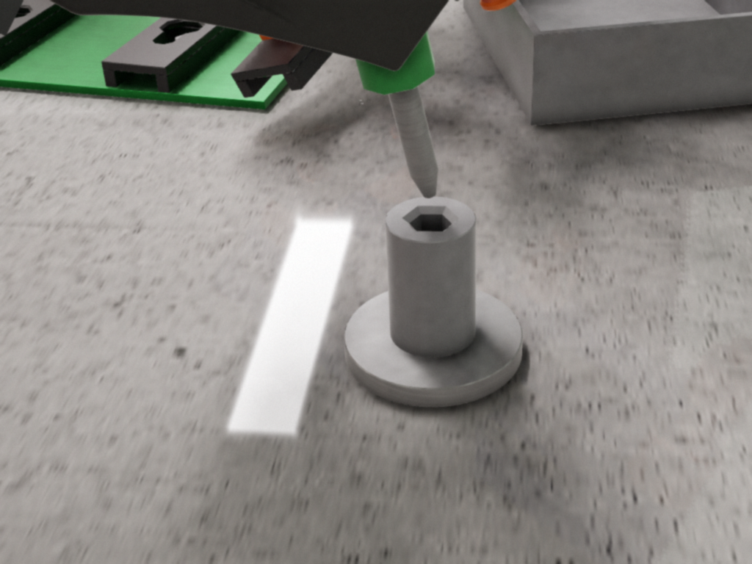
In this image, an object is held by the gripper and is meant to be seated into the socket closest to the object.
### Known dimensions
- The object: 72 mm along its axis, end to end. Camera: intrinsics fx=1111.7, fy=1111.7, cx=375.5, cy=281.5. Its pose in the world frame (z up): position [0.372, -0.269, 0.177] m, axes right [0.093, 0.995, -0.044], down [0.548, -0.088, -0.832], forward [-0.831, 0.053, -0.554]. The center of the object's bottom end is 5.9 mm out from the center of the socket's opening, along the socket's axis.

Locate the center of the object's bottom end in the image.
(430, 195)
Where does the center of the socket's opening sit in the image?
(430, 218)
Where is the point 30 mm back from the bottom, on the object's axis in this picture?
(401, 84)
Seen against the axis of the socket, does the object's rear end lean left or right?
Left
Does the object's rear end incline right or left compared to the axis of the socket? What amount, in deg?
Left, 11.2°
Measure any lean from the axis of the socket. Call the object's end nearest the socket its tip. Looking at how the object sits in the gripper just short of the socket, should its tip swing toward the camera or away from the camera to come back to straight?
Its tip should swing 2.9° toward the camera.
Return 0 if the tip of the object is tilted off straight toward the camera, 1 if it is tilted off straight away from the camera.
1
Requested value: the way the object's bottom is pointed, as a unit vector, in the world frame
[-0.02, 0.20, -0.98]
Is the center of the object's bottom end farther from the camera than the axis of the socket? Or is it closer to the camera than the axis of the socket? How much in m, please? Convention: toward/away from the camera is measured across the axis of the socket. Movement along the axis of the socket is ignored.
Farther, 0.001 m
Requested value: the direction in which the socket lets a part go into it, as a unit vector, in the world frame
[0.00, 0.00, -1.00]
